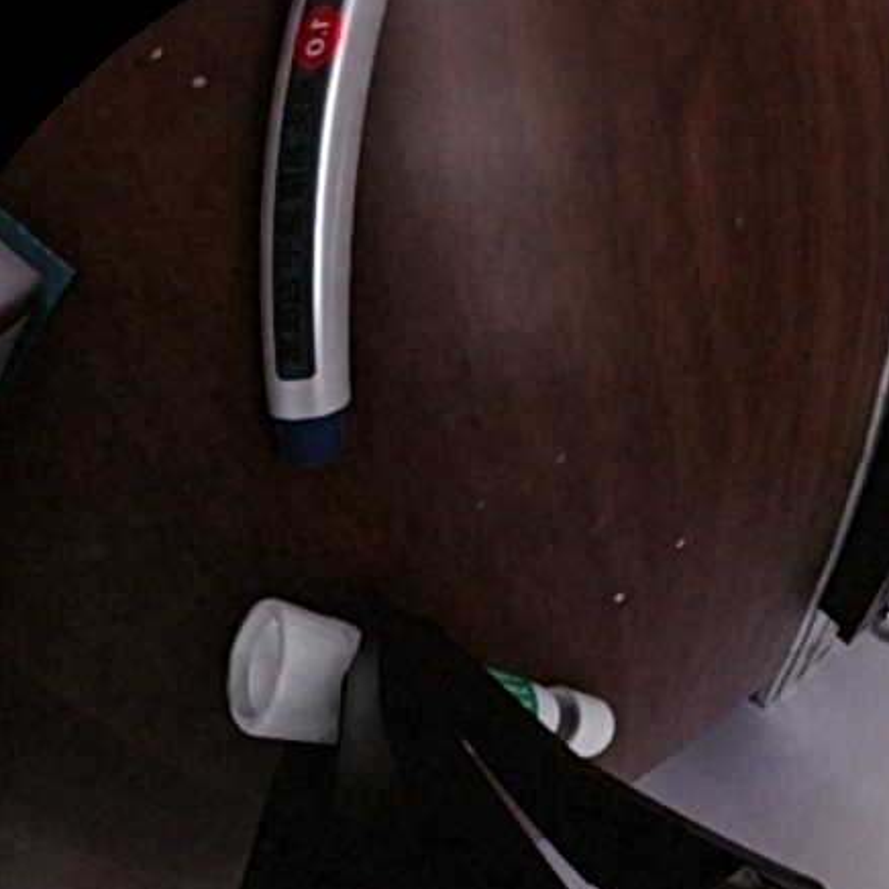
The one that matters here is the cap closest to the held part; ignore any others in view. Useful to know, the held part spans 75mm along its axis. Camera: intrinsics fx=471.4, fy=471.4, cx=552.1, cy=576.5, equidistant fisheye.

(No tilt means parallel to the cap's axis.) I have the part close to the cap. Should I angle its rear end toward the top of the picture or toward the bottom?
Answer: Top
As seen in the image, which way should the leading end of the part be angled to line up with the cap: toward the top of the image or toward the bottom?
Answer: bottom
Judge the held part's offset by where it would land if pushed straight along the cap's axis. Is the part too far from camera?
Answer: No
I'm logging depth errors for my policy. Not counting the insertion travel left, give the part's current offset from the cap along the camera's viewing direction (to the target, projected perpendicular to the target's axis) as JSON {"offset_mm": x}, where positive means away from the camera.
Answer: {"offset_mm": -2.5}
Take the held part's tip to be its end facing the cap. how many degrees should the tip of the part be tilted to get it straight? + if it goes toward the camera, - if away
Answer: +4°
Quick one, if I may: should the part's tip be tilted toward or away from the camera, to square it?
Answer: Toward
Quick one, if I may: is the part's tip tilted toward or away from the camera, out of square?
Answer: Away
